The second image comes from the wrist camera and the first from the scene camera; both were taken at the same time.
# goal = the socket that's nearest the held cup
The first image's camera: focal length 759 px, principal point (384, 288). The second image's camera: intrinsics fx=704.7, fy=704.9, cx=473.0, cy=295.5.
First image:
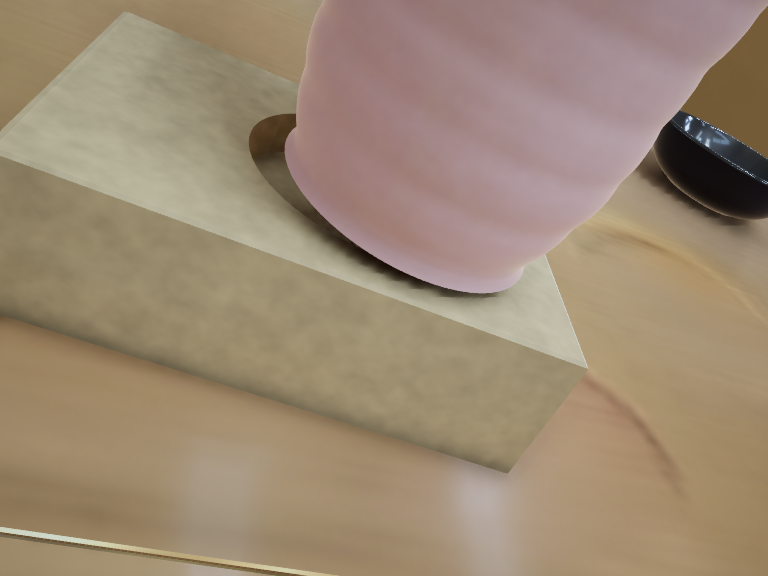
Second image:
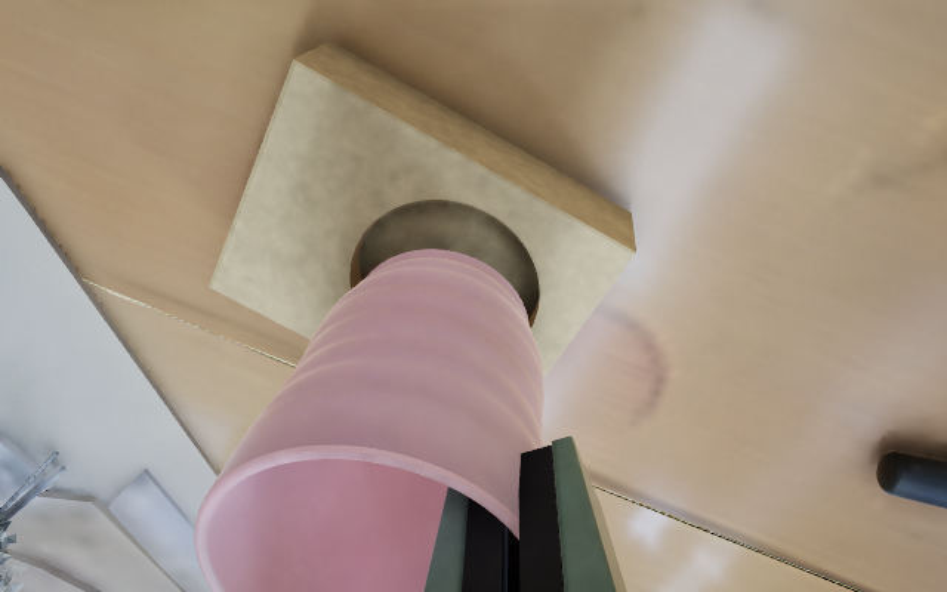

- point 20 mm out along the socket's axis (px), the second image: (431, 321)
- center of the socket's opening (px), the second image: (443, 290)
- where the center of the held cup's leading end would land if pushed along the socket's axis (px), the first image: (400, 215)
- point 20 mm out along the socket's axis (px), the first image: (416, 111)
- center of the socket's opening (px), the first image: (379, 186)
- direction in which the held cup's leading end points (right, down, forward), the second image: [0.13, -0.53, 0.84]

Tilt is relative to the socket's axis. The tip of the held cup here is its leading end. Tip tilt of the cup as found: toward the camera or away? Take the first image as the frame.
As found, the tip is tilted 2° away from the camera.

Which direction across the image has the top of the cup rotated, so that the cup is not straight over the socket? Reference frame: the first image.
Right
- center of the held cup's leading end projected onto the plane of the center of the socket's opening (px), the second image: (442, 320)
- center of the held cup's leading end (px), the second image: (440, 325)
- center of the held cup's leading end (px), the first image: (405, 205)
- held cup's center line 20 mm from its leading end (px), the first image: (451, 131)
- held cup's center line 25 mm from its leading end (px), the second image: (427, 371)
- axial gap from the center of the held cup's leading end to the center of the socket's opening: 2.7 mm

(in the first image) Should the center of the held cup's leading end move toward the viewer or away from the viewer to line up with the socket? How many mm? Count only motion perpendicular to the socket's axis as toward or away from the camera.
9.1 mm away
